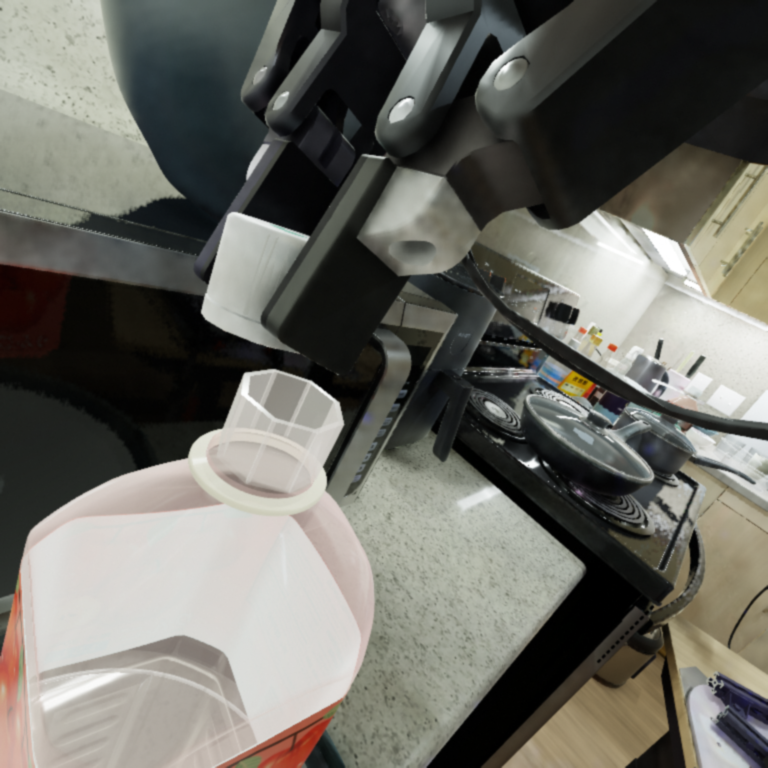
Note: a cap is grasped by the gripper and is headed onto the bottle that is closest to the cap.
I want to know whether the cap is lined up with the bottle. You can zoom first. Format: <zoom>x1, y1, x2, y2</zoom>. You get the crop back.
<zoom>70, 130, 380, 440</zoom>
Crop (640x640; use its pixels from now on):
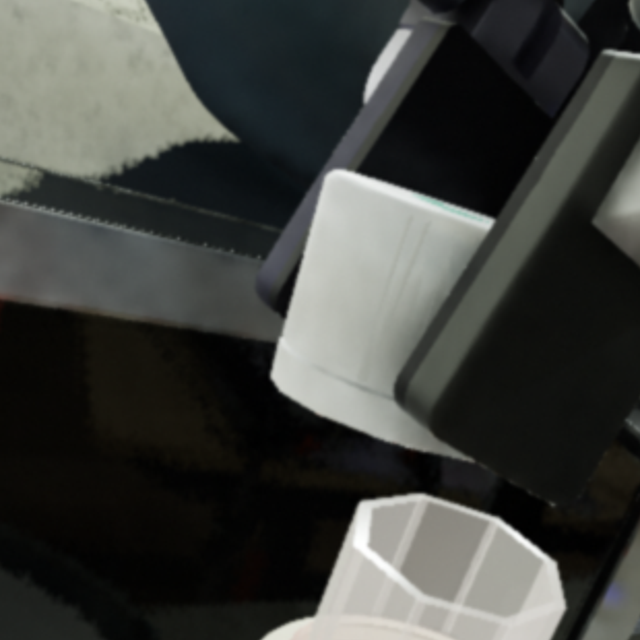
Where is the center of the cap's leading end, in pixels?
x=420, y=418
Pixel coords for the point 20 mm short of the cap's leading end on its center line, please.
x=469, y=243
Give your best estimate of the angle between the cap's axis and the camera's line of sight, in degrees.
75°
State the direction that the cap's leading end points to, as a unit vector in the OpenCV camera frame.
[-0.33, 0.90, 0.29]
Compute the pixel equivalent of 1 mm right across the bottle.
9.2
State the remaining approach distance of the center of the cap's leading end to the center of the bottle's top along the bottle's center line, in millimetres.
9.6 mm
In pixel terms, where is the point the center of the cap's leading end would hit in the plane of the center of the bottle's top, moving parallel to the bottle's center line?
x=391, y=490
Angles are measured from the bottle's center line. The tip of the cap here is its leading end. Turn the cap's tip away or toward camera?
away
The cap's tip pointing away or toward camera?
toward
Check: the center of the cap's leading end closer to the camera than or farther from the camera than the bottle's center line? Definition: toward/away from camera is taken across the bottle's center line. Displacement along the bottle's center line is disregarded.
Farther
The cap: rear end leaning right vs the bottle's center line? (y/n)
No
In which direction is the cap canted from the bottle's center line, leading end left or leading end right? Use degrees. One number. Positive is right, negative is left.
6
